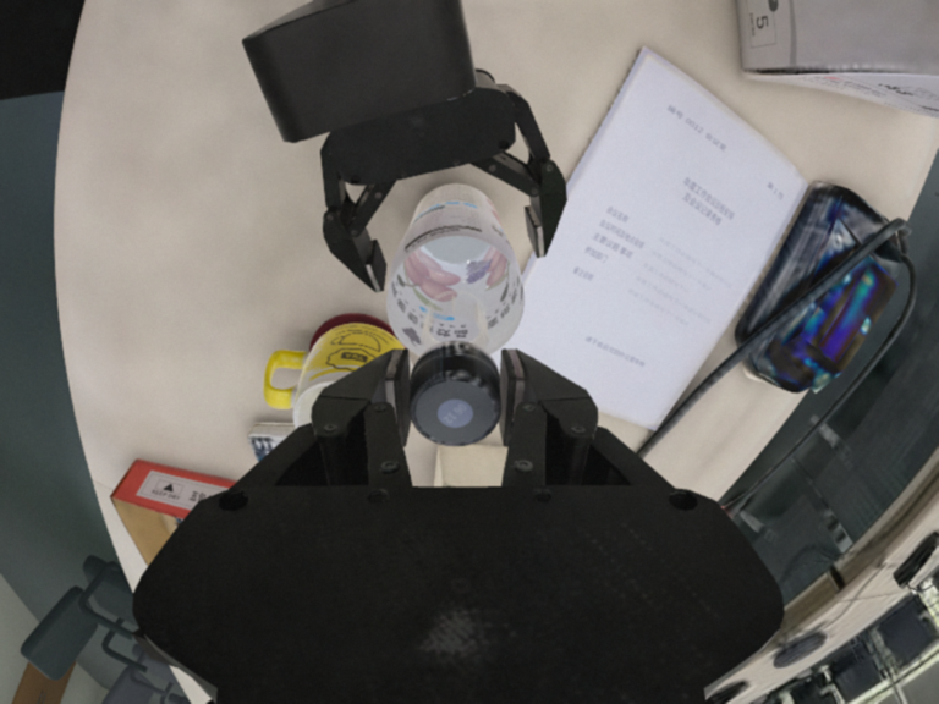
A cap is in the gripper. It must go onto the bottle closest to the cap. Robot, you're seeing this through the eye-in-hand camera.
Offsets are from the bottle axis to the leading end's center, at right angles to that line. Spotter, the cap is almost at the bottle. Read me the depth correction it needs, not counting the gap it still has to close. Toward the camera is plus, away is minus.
+5 mm
